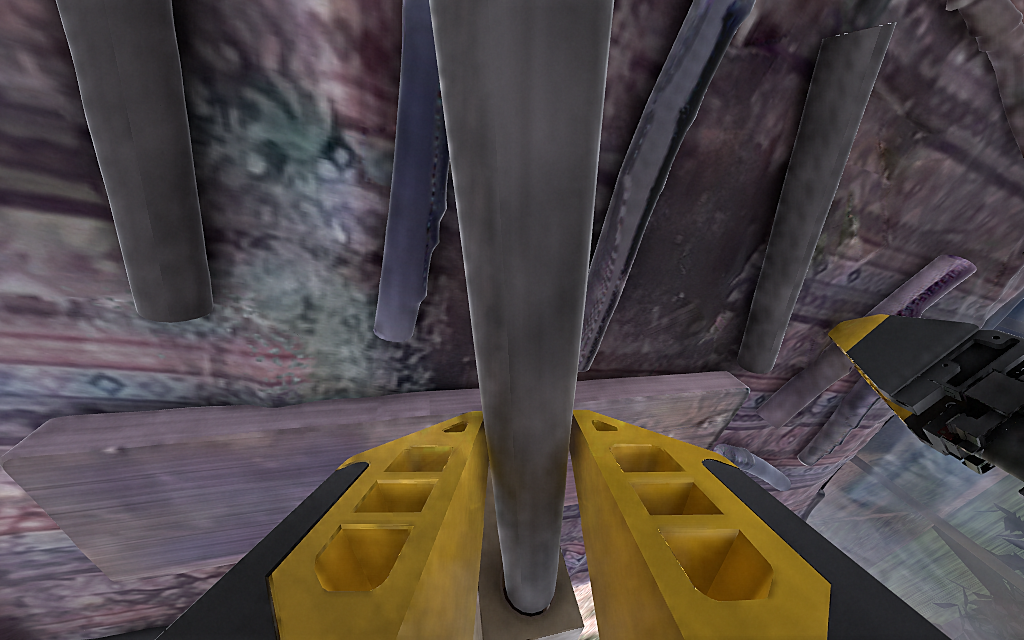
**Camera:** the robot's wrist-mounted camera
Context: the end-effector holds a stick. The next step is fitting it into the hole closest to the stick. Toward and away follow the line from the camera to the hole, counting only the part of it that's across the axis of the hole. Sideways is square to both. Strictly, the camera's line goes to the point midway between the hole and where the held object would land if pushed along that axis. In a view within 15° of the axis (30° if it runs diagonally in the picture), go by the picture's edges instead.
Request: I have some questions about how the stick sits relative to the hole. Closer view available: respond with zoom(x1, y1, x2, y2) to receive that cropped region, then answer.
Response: zoom(450, 430, 660, 640)
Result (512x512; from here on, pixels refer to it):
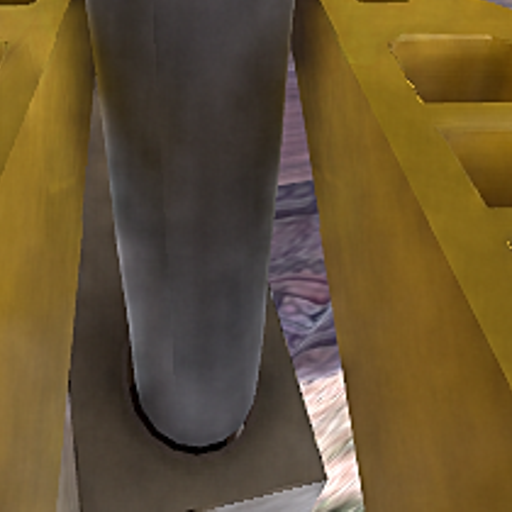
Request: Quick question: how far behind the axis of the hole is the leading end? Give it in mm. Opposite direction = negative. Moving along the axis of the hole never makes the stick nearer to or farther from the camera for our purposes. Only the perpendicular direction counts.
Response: -1.6
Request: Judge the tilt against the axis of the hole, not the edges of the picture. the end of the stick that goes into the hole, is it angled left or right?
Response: right
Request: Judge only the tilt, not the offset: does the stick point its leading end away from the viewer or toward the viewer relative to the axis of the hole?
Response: away
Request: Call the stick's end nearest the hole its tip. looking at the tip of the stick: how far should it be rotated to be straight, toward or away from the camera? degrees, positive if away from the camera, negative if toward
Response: -8°
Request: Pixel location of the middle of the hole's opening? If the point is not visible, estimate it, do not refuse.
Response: (191, 371)
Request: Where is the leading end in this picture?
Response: (195, 366)
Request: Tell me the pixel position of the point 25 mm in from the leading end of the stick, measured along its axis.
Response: (194, 308)
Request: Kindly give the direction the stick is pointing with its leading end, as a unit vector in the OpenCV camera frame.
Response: [0.04, 0.84, 0.54]
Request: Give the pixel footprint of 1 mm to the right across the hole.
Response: 5.6
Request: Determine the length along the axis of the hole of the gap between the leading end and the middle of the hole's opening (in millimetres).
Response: 6.2
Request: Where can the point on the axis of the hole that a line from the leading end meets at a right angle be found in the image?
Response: (196, 355)
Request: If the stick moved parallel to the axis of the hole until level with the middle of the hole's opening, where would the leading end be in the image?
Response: (190, 381)
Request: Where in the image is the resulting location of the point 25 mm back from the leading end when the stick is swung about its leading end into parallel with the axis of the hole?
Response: (217, 296)
